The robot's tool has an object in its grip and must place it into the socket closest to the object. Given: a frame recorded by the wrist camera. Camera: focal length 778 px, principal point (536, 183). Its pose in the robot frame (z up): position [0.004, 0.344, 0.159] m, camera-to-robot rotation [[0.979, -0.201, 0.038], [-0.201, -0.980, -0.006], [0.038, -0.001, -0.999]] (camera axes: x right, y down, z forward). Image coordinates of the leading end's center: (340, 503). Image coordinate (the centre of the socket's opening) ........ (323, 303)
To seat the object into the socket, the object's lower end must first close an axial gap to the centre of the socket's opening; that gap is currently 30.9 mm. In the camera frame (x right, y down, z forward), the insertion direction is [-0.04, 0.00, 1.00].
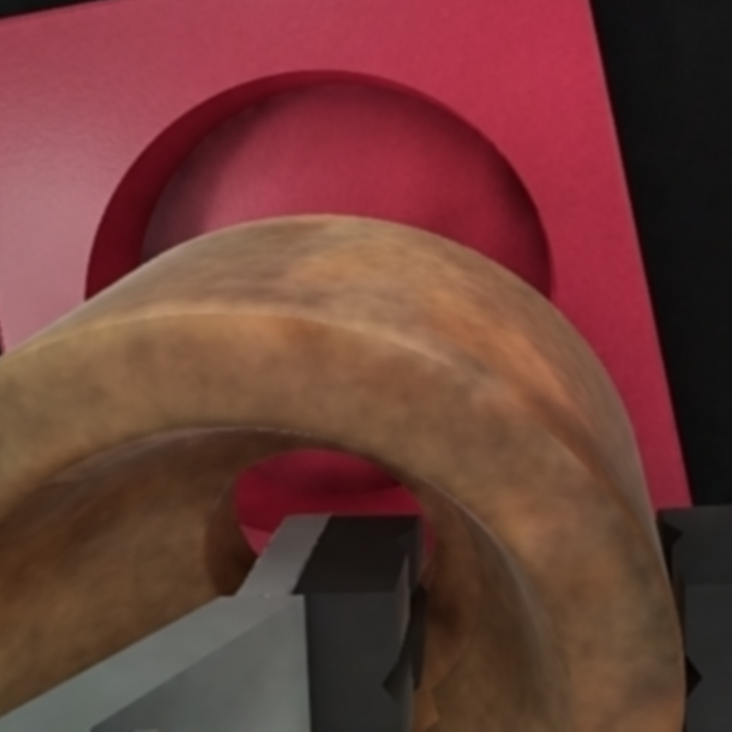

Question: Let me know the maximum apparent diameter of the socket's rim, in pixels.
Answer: 474 px
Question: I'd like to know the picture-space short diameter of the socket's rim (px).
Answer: 465 px
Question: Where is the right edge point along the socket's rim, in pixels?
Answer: (557, 302)
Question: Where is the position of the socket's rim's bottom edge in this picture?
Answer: (323, 538)
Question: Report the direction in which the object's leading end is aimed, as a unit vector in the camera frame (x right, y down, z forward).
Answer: [0.00, -0.21, 0.98]
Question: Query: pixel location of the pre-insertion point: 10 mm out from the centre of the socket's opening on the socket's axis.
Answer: (308, 313)
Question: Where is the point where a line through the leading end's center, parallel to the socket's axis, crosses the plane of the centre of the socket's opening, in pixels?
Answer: (379, 428)
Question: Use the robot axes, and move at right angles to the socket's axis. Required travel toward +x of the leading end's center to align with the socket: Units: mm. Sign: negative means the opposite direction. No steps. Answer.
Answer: -4.9
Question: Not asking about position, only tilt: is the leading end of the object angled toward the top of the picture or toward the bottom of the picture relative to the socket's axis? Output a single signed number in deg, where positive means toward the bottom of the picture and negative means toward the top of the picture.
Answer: -12
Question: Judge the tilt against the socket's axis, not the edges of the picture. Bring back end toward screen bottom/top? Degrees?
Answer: Toward screen top, 12°
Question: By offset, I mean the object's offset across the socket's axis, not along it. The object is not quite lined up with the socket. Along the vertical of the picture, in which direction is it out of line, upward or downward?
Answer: Downward
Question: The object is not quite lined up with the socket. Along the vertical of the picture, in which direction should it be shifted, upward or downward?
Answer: Upward
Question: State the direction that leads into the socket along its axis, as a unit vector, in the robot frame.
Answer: [0.00, 0.00, -1.00]
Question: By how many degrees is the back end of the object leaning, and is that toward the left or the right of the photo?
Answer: 2°, toward the left.
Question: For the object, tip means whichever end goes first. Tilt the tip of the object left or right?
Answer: Left
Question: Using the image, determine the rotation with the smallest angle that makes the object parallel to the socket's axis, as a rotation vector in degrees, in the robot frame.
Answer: [-12, 4, 0]
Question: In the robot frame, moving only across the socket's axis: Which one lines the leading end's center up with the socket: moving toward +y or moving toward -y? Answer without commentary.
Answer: +y
